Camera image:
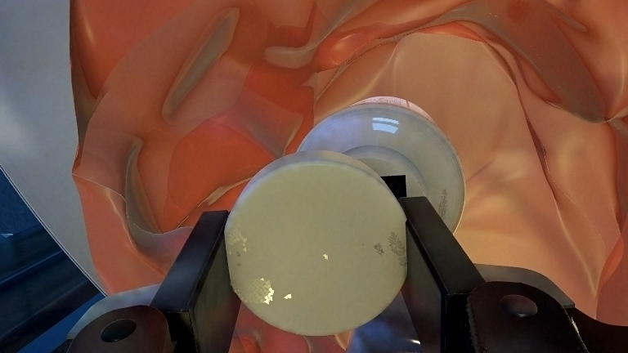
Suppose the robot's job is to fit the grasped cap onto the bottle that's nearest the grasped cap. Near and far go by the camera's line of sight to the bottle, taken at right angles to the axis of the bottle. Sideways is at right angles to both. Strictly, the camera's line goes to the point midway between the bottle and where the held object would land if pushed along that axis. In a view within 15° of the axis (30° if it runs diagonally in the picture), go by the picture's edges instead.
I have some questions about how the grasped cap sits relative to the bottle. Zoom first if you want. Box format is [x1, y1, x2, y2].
[140, 33, 460, 353]
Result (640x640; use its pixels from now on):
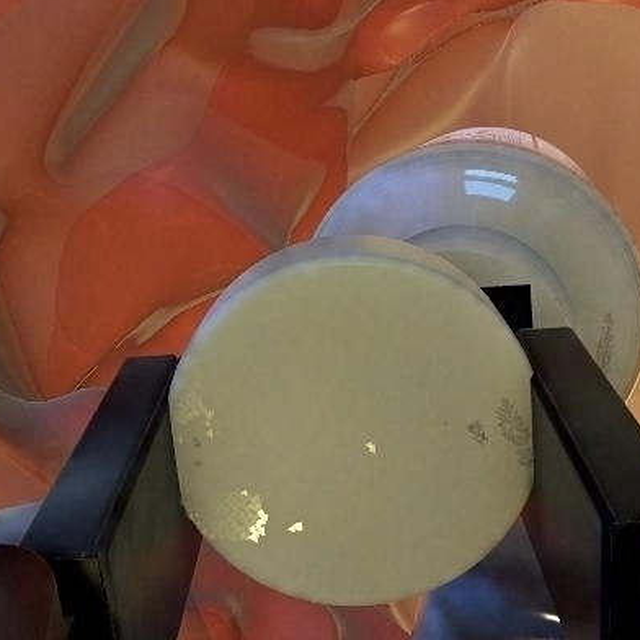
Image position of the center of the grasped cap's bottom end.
(353, 401)
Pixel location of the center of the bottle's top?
(453, 367)
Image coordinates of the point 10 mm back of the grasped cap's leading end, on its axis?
(354, 436)
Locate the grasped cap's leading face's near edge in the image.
(413, 244)
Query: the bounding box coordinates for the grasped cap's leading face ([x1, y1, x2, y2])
[184, 234, 522, 553]
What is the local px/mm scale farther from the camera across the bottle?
7.2
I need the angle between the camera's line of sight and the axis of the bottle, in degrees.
19.0
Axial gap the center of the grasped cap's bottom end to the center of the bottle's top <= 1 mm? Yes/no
No
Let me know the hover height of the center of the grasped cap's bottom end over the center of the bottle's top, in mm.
15
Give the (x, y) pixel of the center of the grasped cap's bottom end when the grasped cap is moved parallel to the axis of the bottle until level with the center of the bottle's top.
(375, 361)
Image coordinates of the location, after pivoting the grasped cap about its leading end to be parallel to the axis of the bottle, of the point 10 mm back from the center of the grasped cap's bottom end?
(334, 435)
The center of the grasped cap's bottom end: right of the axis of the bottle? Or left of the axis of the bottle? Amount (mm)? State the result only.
10 mm left
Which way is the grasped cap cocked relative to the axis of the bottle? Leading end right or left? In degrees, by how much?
11.3° left
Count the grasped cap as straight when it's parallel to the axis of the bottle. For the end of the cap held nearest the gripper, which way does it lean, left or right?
right
